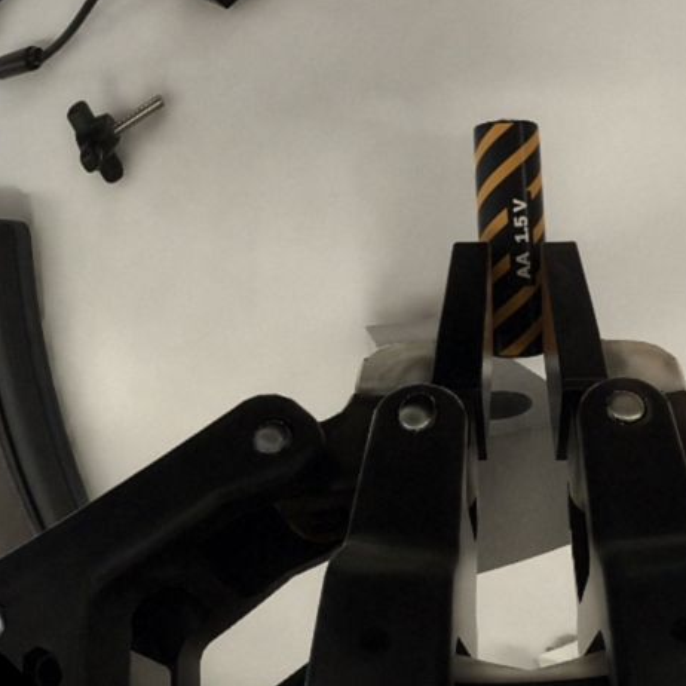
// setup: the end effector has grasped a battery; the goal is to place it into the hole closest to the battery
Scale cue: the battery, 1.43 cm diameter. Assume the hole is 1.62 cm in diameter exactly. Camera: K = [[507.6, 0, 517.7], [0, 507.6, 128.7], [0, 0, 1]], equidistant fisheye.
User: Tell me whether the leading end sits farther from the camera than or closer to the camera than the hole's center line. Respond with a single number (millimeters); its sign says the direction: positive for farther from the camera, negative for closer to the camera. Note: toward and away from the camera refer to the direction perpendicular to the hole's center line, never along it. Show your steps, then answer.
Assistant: Leading end at [518, 351], hole at [496, 404]
Gap along the axis ≈ 13.5 mm
Pushed straight in, it lands at [522, 407]
Its miss has a component of 4.5 px closer to the camera
Scale that way ≈ 1.79 px/mm
Offset = 4.5 / 1.79 = 2.5 mm
Answer: -2.5
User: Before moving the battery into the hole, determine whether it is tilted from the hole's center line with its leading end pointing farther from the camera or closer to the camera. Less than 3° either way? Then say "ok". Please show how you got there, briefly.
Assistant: Leading end at [518, 351]
50 mm back along its center line: [505, 120]
If it were straight, that would be at [502, 116]
The difference has a component of 2.6 px farther from the camera
At about 0.67 px/mm, that's 2.6 / 0.67 = 3.9 mm
Its tail end leans asin(3.9 / 50) = 4° that way, so its leading end points closer to the camera
Answer: closer
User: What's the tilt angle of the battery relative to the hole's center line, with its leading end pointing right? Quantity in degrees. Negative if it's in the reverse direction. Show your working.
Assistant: Leading end at [518, 351]
50 mm back along its center line: [505, 120]
If it were straight, that would be at [502, 116]
The difference has a component of 2.9 px right
At about 4.69 px/mm, that's 2.9 / 4.69 = 0.6 mm
Its tail end leans asin(0.6 / 50) = 1° that way, so its leading end points left
Answer: -1
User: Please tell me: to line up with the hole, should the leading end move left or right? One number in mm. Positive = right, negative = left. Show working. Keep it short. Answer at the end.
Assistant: Leading end at [518, 351], hole at [496, 404]
Gap along the axis ≈ 13.5 mm
Pushed straight in, it lands at [522, 407]
Its miss has a component of 26.0 px right
Scale that way ≈ 4.56 px/mm
Offset = 26.0 / 4.56 = 5.7 mm
Answer: -5.7
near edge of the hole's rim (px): [496, 419]
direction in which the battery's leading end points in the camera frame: [0.06, 0.98, -0.19]
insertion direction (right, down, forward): [0.07, 0.99, -0.12]
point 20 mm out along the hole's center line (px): [489, 321]
